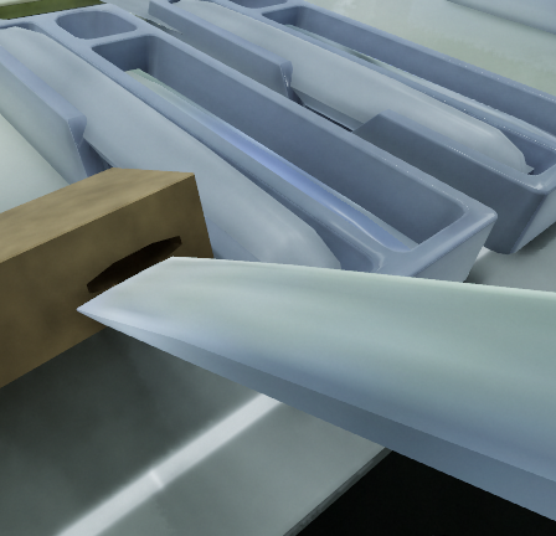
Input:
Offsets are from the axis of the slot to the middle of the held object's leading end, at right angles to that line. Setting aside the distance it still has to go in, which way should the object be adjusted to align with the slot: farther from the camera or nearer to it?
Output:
Farther
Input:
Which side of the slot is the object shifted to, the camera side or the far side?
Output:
The camera side, 4.5 mm.
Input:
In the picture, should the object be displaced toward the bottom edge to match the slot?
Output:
No
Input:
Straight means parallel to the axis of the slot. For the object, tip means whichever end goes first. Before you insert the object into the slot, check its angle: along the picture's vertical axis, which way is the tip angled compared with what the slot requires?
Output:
Down
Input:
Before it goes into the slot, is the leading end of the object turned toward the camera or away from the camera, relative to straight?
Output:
away
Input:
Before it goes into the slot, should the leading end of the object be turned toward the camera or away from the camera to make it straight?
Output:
toward
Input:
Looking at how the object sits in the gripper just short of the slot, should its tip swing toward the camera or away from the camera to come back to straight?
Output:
Its tip should swing 4° toward the camera.
